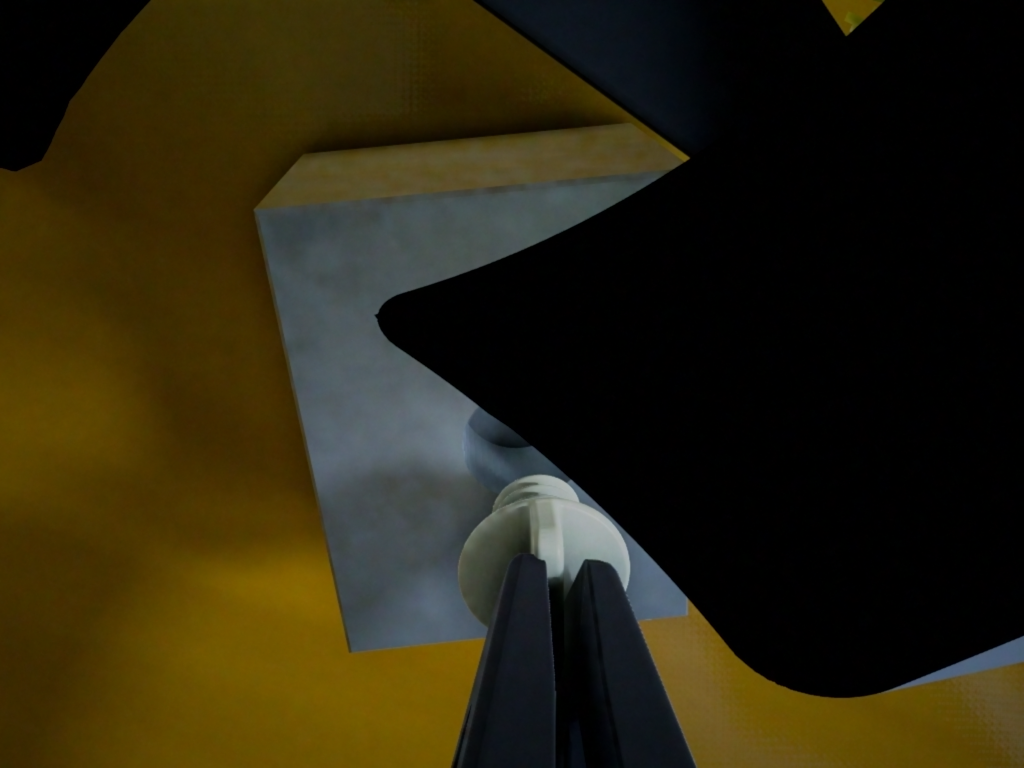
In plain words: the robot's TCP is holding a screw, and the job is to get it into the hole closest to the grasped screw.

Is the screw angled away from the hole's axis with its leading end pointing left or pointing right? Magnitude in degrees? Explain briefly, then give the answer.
Leading end at (536, 507)
20 mm back along its center line: (549, 600)
If it were straight, that would be at (553, 605)
The difference has a component of 2.8 px left
At about 8.89 px/mm, that's 2.8 / 8.89 = 0.3 mm
Its rear end leans asin(0.3 / 20) = 1° that way, so its leading end points right
Answer: 1° right

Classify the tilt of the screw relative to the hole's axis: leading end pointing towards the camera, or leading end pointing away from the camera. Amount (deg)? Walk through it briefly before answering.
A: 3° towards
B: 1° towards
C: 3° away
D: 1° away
If it were straight, the screw would be seen about 34° from end-on
It's seen about 31° from end-on
Its rear end leans 34 - 31 = 3° towards the camera, so its leading end points away from the camera
Answer: C

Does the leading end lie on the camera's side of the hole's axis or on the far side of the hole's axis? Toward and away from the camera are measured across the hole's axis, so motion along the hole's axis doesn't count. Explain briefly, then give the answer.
Leading end at (536, 507), hole at (525, 444)
Gap along the axis ≈ 3.5 mm
Pushed straight in, it lands at (534, 493)
Its miss has a component of 49.7 px away from the camera
Scale that way ≈ 6.31 px/mm
Offset = 49.7 / 6.31 = 7.9 mm
Answer: far side

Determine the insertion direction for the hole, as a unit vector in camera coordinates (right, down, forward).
[-0.07, -0.42, 0.90]

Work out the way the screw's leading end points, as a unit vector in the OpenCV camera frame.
[-0.05, -0.39, 0.92]

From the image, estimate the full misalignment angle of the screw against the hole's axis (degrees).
3
